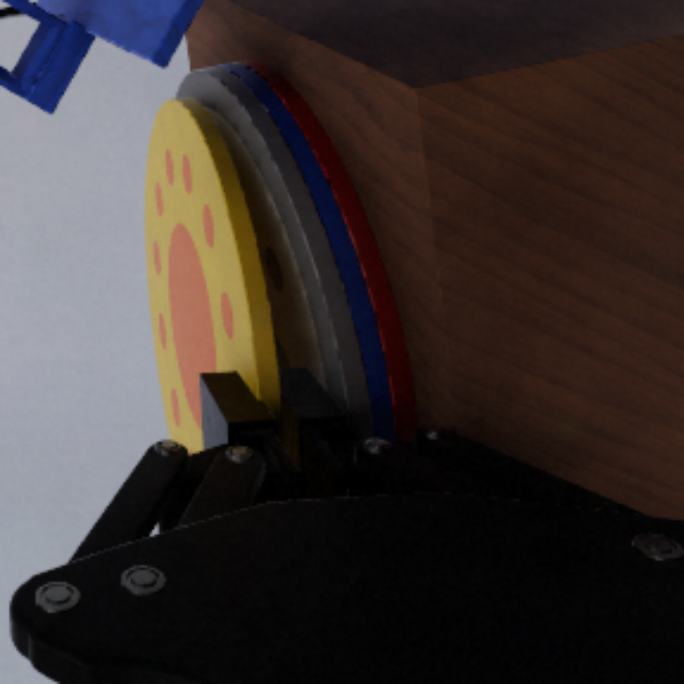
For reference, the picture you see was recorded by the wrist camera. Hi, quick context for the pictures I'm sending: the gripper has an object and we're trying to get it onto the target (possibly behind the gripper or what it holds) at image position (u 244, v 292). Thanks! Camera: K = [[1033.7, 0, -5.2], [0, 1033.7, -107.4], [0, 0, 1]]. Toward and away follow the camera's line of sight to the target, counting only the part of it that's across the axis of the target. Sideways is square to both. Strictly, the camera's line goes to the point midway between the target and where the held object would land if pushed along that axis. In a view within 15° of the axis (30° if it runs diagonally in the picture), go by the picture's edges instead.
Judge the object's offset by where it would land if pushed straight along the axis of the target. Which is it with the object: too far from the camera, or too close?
Too far from the camera, 5.1 mm.

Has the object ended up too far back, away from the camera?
Yes

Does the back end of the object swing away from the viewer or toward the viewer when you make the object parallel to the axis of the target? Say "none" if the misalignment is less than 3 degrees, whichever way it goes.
none

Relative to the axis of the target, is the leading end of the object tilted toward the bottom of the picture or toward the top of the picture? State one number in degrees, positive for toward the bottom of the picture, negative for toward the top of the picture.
+8

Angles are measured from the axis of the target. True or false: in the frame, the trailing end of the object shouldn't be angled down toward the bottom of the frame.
False

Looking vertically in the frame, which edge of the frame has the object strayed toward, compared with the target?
The bottom edge

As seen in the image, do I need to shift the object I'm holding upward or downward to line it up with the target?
upward

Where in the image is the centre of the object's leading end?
(209, 323)

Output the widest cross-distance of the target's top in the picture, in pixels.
501

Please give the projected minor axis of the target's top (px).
124

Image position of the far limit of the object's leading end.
(168, 330)

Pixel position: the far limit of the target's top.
(196, 305)

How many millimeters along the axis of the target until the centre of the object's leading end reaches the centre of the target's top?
7.5 mm

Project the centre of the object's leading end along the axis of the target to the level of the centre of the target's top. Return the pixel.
(244, 315)
